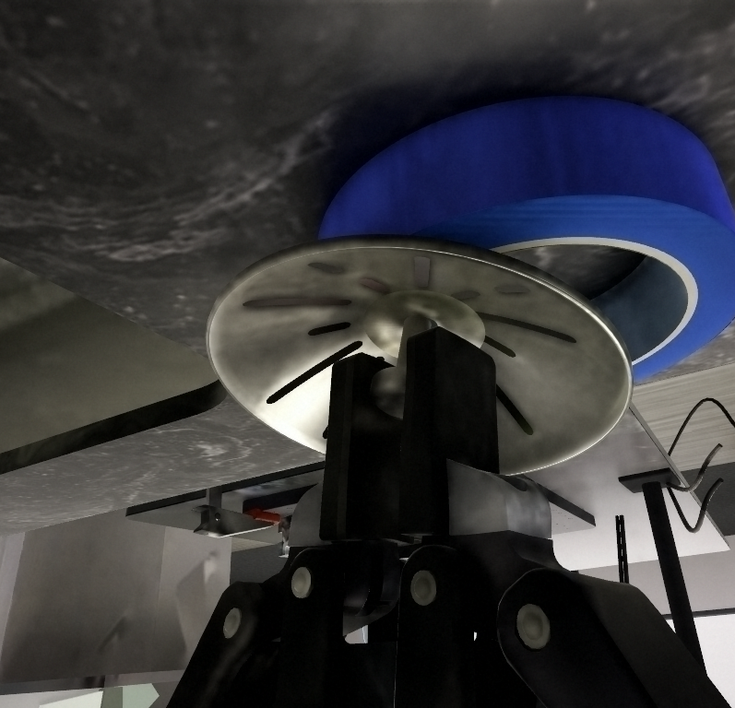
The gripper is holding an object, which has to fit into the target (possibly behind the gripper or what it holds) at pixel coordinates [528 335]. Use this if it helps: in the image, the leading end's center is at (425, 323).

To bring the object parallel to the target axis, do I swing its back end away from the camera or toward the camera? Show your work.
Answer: Leading end at (425, 323)
10 mm back along its center line: (419, 361)
If it were straight, that would be at (428, 364)
The difference has a component of 3.4 px toward the camera
At about 2.09 px/mm, that's 3.4 / 2.09 = 1.6 mm
Its back end leans asin(1.6 / 10) = 9° that way, so its leading end points away from the camera
Answer: away
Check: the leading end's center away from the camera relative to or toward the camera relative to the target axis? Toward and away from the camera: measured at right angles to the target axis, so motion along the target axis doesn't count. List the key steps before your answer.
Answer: Leading end at (425, 323), target at (528, 335)
Gap along the axis ≈ 5.4 mm
Pushed straight in, it lands at (423, 303)
Its miss has a component of 46.2 px toward the camera
Scale that way ≈ 2.03 px/mm
Offset = 46.2 / 2.03 = 22.8 mm
Answer: toward
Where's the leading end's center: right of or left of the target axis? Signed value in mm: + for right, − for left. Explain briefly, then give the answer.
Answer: Leading end at (425, 323), target at (528, 335)
Gap along the axis ≈ 5.4 mm
Pushed straight in, it lands at (423, 303)
Its miss has a component of 99.5 px left
Scale that way ≈ 4.2 px/mm
Offset = 99.5 / 4.2 = 23.7 mm
Answer: -23.7
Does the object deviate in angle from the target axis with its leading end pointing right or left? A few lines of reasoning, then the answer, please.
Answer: Leading end at (425, 323)
10 mm back along its center line: (419, 361)
If it were straight, that would be at (428, 364)
The difference has a component of 8.1 px left
At about 4.68 px/mm, that's 8.1 / 4.68 = 1.7 mm
Its back end leans asin(1.7 / 10) = 10° that way, so its leading end points right
Answer: right
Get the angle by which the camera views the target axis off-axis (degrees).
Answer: 63
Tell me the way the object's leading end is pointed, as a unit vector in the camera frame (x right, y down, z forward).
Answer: [0.13, -0.82, 0.56]
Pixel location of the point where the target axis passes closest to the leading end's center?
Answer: (531, 354)
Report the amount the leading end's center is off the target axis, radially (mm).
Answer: 32.8
